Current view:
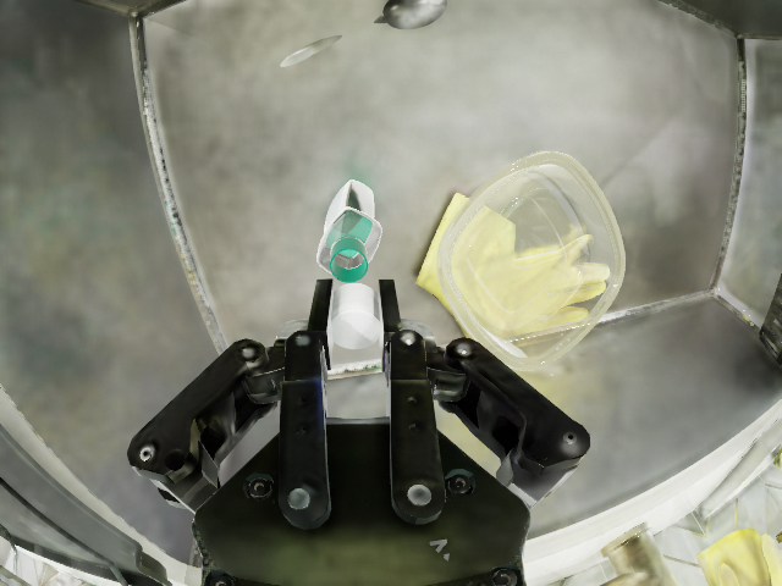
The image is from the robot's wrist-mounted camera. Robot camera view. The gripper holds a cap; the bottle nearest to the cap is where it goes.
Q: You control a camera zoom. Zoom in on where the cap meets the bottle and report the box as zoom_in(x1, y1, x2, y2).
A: zoom_in(290, 200, 440, 350)
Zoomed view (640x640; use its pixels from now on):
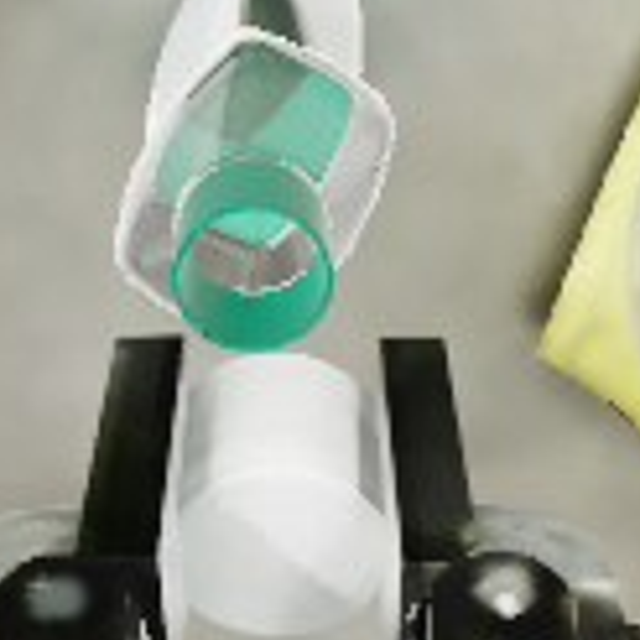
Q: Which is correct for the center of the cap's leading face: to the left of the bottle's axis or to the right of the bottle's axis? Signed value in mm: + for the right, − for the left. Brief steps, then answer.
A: Leading end at [275, 439], bottle at [252, 280]
Gap along the axis ≈ 31.1 mm
Pushed straight on, it lands at [271, 314]
Its miss has a component of 17.8 px to the right
Scale that way ≈ 8.02 px/mm
Offset = 17.8 / 8.02 = 2.2 mm
=> 2.2
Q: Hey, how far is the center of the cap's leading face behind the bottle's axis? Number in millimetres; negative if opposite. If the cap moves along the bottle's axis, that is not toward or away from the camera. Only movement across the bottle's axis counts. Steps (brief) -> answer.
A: Leading end at [275, 439], bottle at [252, 280]
Gap along the axis ≈ 31.1 mm
Pushed straight on, it lands at [271, 314]
Its miss has a component of 34.7 px away from the viewer
Scale that way ≈ 7.29 px/mm
Offset = 34.7 / 7.29 = 4.8 mm
=> 4.8
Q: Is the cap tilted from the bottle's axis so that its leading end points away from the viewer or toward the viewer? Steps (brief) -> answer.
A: If it were straight, the cap would be seen about 30° from end-on
It's seen about 39° from end-on
Its rear end leans 39 - 30 = 9° away from the viewer, so its leading end points toward the viewer
=> Toward
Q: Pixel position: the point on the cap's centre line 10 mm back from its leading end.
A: [277, 500]
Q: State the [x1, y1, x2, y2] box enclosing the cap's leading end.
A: [168, 352, 381, 519]
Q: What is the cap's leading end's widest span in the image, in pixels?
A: 213
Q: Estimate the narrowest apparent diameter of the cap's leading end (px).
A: 166
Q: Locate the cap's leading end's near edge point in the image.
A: [273, 352]
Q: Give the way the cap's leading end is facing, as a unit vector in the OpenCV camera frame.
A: [-0.10, -0.60, 0.79]
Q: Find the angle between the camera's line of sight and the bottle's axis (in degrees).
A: 24
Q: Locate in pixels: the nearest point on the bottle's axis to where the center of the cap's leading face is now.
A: [253, 400]
